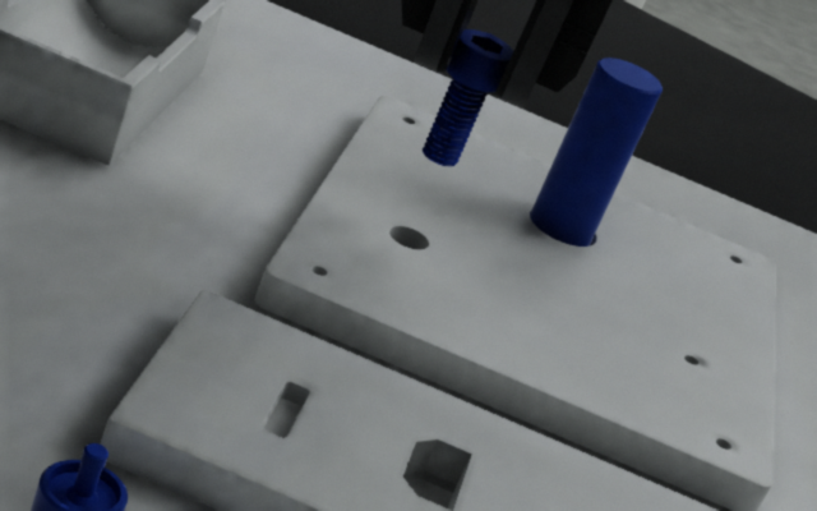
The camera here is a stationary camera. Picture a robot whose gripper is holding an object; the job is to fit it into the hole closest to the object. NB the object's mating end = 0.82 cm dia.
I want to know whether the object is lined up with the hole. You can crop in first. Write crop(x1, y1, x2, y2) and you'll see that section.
crop(320, 20, 580, 280)
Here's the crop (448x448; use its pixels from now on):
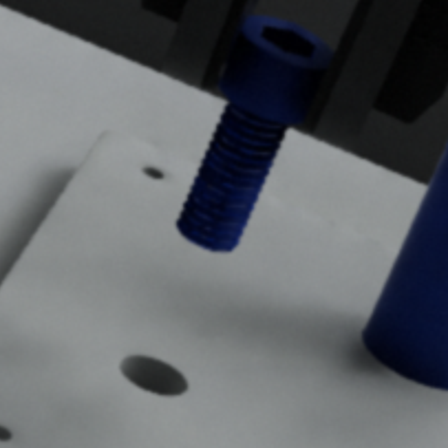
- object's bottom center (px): (206, 236)
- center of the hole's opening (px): (153, 374)
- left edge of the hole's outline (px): (120, 361)
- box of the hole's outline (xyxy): [120, 355, 186, 394]
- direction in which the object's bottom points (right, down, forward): [-0.34, 0.80, 0.49]
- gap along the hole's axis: 20.1 mm
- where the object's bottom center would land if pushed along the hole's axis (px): (152, 368)
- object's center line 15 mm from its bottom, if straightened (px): (248, 132)
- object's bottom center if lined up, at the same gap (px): (207, 242)
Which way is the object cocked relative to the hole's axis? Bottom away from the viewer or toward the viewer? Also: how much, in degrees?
2° away
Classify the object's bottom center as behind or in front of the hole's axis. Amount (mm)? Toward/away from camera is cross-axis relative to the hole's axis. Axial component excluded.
1.5 mm behind
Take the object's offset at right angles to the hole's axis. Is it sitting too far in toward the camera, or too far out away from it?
Too far out away from it
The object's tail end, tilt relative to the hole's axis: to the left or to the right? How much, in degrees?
1° right
